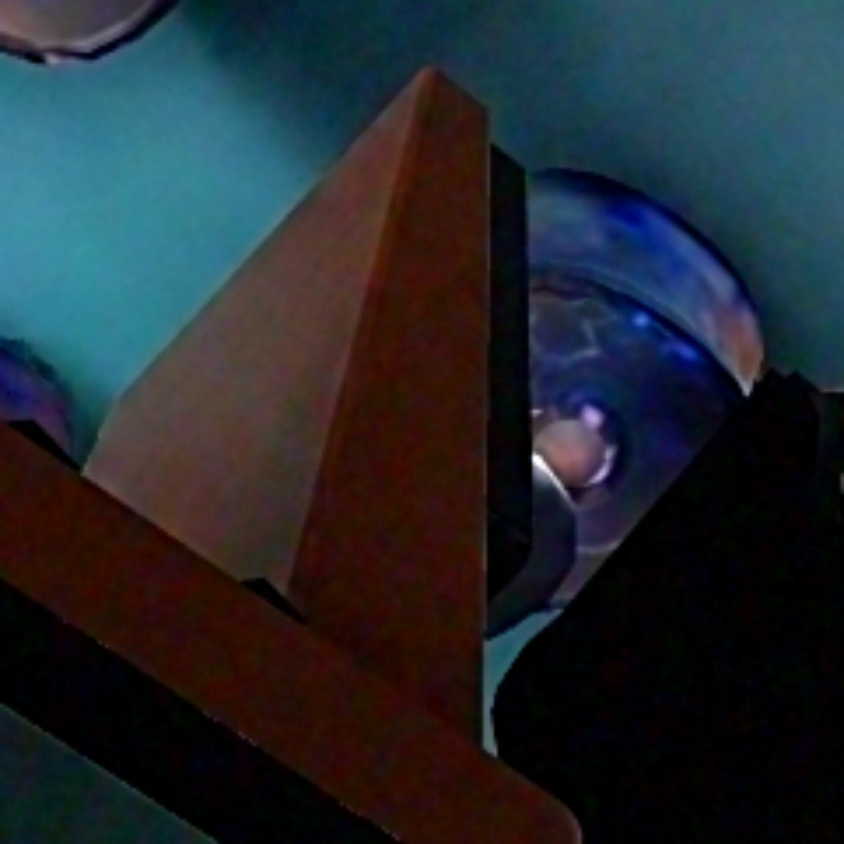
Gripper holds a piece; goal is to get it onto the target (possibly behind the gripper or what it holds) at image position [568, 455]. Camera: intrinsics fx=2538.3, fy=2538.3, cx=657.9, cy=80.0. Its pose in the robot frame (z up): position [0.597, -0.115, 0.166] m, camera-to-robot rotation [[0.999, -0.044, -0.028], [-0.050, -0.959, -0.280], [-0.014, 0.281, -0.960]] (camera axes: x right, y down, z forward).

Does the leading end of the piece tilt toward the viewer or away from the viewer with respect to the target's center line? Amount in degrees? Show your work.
Leading end at [399, 520]
10 mm back along its center line: [362, 650]
If it were straight, that would be at [378, 605]
The difference has a component of 52.5 px away from the viewer
At about 16.8 px/mm, that's 52.5 / 16.8 = 3.1 mm
Its tail end leans asin(3.1 / 10) = 18° that way, so its leading end points toward the viewer
So: Toward, 18 degrees
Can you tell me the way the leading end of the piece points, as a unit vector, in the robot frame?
[0.12, 0.29, -0.95]
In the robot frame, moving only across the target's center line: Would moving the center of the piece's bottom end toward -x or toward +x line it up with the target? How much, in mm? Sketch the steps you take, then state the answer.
Move to the right ≈ 9.2 mm, along [0.97, -0.23, 0.00]
Move away from the viewer ≈ 0.5 mm, along [-0.23, -0.97, 0.00]
x: 9.2 × 0.97 + 0.5 × -0.23 = 8.8 mm
So: +x, 8.8 mm
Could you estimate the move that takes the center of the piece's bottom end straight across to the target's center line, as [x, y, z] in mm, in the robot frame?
[8.8, -2.6, 0.0]
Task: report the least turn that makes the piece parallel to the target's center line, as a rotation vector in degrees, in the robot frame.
[-17, 7, 0]
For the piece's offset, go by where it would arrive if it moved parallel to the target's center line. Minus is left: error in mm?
-9.2 mm
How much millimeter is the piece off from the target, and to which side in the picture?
9.2 mm to the left
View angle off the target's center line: 25 degrees
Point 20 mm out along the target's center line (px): [551, 610]
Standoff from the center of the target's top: 13.7 mm
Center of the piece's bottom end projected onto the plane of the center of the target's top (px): [424, 422]
